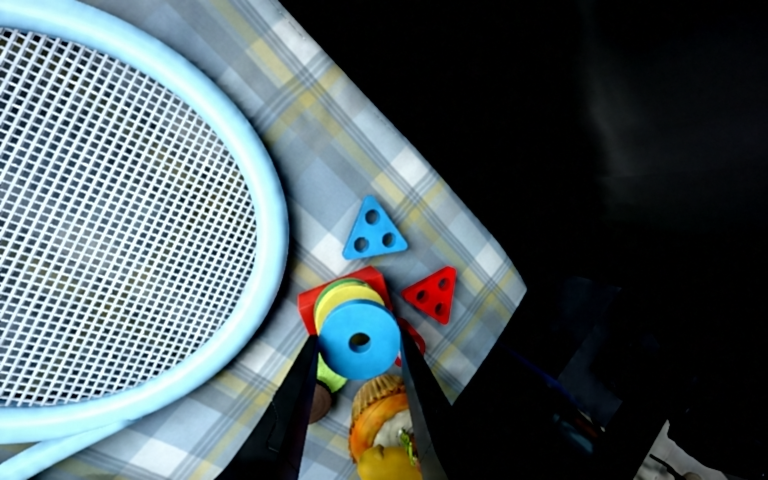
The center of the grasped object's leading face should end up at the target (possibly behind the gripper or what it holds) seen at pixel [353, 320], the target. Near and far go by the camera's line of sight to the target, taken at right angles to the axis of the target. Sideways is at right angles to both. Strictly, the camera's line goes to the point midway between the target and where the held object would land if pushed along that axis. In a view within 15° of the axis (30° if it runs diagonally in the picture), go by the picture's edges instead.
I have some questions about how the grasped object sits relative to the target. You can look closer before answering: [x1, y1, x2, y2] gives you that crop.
[290, 230, 460, 400]
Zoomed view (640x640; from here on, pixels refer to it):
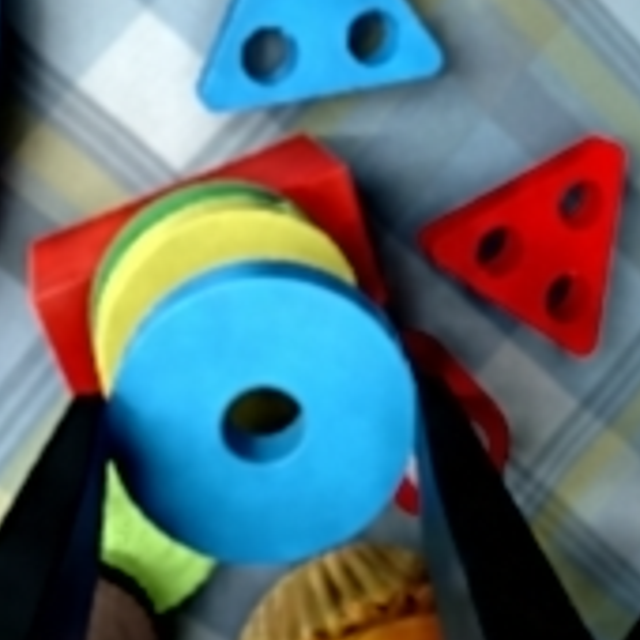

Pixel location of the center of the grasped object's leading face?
(264, 397)

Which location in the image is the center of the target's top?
(237, 339)

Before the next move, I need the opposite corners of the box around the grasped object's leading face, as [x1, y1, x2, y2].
[114, 257, 410, 531]

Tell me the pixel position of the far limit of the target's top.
(287, 447)

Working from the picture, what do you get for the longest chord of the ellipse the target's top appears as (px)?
279 px

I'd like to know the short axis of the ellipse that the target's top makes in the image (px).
240 px

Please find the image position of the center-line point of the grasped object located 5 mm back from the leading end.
(263, 415)

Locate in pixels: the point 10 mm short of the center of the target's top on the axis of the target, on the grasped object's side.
(250, 367)

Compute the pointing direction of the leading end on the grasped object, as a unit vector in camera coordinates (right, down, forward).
[-0.07, -0.16, 0.98]

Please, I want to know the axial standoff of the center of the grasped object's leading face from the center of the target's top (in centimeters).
1.62 cm

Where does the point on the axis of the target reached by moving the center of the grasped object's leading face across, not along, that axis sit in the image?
(259, 386)

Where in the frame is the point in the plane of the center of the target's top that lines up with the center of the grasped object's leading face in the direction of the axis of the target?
(242, 349)

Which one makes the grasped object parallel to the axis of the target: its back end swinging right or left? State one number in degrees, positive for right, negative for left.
+13.3

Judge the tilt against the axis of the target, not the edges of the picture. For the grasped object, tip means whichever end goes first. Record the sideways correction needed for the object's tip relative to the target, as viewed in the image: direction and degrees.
Left, 13.3°

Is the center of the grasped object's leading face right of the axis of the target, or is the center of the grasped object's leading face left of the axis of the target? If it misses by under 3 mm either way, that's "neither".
neither

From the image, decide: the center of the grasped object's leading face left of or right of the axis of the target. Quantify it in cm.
Right, 0.01 cm

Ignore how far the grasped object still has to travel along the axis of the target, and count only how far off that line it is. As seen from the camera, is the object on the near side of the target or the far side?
far
